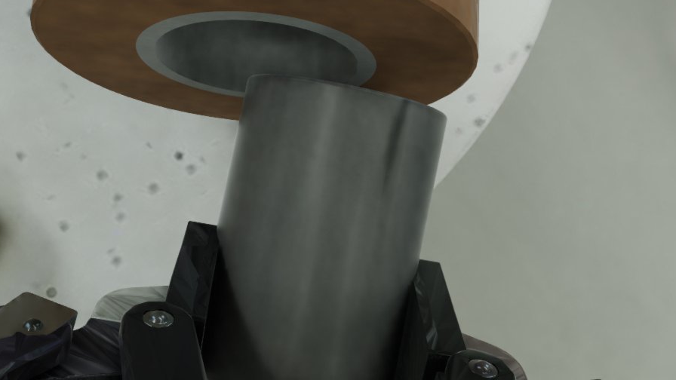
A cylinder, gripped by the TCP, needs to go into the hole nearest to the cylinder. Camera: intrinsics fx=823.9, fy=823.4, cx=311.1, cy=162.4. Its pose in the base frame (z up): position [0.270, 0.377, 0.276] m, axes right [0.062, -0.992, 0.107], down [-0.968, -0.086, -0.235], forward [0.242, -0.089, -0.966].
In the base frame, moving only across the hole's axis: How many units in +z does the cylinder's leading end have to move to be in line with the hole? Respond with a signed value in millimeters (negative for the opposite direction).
-4
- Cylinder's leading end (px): (347,97)
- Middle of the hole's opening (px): (256,61)
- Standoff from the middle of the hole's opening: 8 mm
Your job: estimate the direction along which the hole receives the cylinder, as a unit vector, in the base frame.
[1.00, 0.00, 0.00]
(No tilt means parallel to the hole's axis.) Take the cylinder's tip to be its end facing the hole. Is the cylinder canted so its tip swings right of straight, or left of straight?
Right
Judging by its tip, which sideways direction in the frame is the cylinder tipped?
Right
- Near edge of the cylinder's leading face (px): (351,84)
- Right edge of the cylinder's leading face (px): (446,117)
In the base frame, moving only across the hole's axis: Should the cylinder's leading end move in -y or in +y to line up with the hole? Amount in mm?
+y, 20 mm
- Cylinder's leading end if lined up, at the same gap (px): (254,94)
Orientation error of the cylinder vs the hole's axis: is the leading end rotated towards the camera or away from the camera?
Towards
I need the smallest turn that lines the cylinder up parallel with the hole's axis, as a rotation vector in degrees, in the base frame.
[0, 13, 7]
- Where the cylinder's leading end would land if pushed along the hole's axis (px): (349,63)
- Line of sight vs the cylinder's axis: 83°
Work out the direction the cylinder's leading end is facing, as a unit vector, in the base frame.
[0.97, -0.12, 0.22]
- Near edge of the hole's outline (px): (253,20)
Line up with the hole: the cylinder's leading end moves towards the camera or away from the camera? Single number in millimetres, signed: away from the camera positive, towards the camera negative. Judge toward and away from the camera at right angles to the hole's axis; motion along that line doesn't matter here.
3
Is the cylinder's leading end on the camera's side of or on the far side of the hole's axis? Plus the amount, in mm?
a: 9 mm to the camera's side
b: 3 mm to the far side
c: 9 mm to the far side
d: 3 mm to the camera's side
d
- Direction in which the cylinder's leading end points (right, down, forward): [0.20, -0.98, 0.03]
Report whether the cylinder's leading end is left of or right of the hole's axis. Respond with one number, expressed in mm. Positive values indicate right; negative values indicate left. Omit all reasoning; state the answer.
20
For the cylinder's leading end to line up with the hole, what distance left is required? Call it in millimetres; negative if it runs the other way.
20
